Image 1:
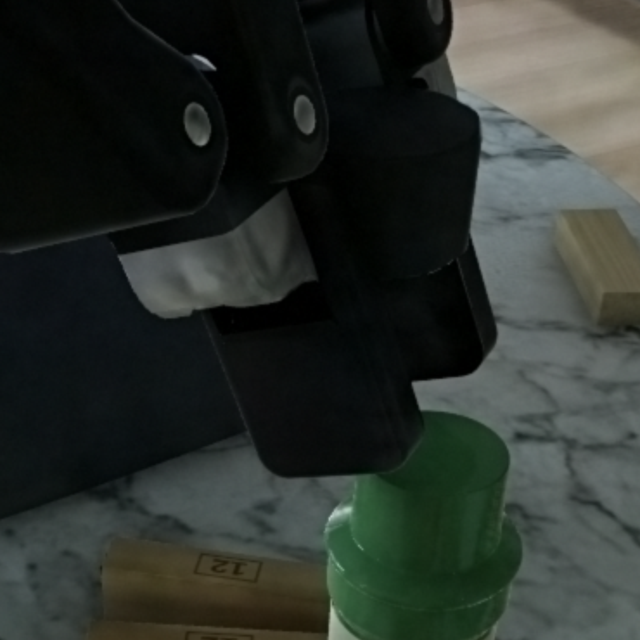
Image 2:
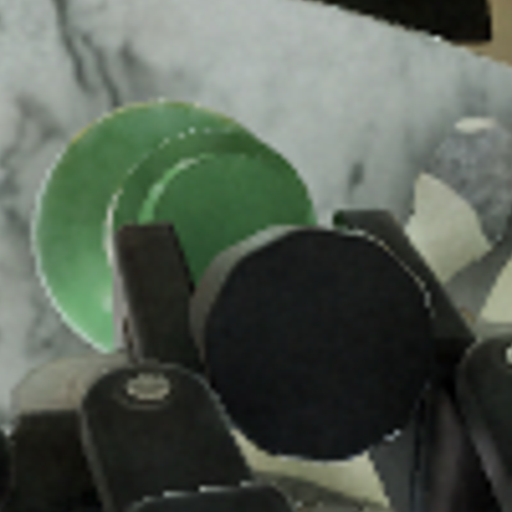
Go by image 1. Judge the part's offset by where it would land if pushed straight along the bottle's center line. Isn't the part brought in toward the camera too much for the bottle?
No
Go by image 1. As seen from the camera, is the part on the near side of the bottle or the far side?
far
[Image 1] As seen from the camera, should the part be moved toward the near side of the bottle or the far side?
near
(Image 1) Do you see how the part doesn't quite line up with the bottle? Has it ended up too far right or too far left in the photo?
It's ended up too far left.
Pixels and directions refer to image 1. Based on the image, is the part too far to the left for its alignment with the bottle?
Yes
